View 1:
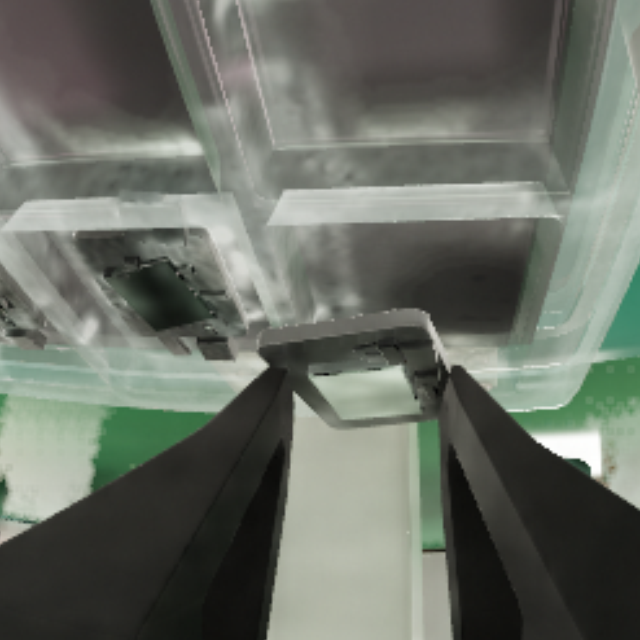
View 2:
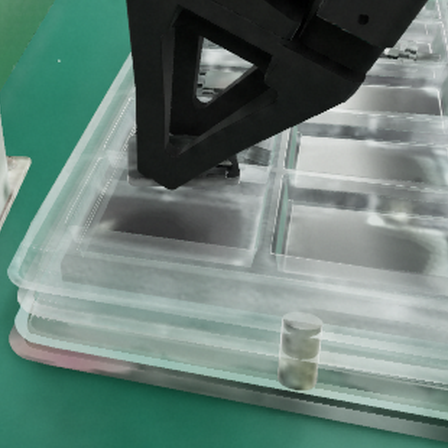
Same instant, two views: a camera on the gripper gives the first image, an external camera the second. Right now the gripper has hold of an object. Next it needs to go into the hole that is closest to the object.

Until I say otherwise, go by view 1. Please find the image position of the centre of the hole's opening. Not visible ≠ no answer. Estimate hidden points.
[418, 328]
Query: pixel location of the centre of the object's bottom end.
[371, 370]
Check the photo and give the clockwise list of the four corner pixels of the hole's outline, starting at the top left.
[268, 227], [565, 217], [514, 391], [322, 396]
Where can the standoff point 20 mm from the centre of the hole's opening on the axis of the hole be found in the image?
[421, 426]
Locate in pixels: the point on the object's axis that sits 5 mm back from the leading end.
[370, 395]
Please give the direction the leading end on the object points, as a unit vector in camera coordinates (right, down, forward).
[0.03, -0.74, 0.67]
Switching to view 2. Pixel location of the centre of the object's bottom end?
[181, 163]
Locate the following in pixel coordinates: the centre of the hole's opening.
[171, 198]
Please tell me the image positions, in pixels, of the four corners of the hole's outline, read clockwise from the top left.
[102, 156], [271, 174], [256, 250], [66, 224]
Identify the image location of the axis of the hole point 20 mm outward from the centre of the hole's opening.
[172, 150]
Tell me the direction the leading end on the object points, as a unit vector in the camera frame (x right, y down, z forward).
[0.05, 0.79, 0.61]
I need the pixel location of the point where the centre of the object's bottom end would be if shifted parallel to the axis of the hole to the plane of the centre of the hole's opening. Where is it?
[180, 185]
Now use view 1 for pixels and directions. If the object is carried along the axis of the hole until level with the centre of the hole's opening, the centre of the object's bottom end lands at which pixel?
[372, 326]
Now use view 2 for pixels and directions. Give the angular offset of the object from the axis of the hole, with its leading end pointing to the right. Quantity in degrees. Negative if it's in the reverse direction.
-1.0
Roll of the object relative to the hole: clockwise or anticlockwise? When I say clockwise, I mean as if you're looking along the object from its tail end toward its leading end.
Anticlockwise
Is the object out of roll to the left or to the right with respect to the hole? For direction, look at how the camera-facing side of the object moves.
Right
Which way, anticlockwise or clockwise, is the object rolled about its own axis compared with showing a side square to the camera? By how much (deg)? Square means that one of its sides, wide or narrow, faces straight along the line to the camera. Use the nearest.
4.7 deg anticlockwise
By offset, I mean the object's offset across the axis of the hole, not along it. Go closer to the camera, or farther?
Closer.
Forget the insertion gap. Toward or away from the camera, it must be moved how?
Toward the camera
